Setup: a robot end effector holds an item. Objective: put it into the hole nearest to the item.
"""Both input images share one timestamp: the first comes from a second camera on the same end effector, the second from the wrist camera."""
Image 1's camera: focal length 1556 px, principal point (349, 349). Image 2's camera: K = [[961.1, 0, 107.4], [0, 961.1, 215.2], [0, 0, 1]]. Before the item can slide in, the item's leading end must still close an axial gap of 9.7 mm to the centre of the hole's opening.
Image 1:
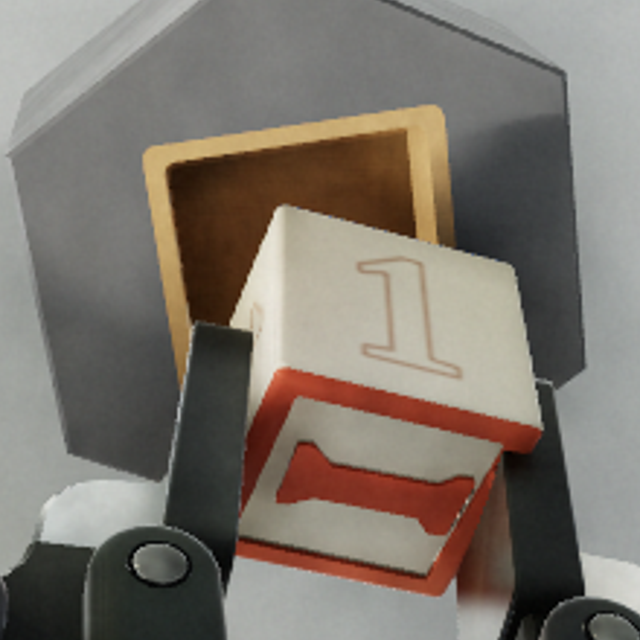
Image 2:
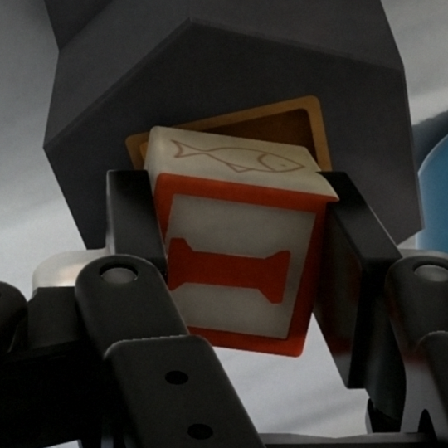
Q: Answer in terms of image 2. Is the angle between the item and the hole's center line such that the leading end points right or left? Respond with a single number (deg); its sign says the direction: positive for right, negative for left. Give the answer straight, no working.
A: -4.6
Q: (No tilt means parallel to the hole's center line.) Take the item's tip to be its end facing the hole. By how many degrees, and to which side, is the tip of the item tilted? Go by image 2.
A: 4.6° to the left
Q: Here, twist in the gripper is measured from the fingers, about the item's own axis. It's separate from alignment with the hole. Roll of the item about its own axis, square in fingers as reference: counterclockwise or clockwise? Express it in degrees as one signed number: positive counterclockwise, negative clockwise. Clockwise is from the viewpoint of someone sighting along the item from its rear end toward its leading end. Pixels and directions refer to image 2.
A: -7.4
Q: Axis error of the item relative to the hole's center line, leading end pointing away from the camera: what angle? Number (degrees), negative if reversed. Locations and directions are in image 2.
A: 20.5
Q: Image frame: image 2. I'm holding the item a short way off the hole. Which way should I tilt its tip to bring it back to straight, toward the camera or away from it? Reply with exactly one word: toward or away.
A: toward
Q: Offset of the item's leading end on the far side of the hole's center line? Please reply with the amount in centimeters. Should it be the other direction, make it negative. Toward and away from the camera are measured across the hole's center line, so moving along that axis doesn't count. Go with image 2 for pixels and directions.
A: -0.4
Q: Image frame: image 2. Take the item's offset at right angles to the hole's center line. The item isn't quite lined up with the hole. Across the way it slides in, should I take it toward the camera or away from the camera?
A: away
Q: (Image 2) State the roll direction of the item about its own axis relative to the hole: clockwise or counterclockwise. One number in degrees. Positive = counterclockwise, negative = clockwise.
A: -24.6
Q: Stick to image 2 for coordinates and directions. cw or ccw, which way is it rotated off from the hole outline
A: cw
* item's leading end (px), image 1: (356, 321)
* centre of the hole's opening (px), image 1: (311, 268)
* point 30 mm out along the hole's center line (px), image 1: (340, 352)
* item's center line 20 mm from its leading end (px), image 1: (362, 433)
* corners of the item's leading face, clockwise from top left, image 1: (275, 197), (516, 261), (427, 430), (205, 378)
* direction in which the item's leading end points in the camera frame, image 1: [-0.03, -0.66, 0.75]
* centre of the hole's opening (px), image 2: (238, 190)
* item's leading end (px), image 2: (215, 208)
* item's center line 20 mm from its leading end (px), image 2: (225, 244)
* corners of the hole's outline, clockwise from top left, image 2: (136, 144), (306, 106), (333, 234), (178, 263)
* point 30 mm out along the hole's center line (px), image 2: (247, 293)
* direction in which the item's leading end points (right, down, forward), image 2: [0.01, -0.33, 0.94]
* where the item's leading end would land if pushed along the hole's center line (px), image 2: (213, 178)
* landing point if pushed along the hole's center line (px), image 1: (346, 296)
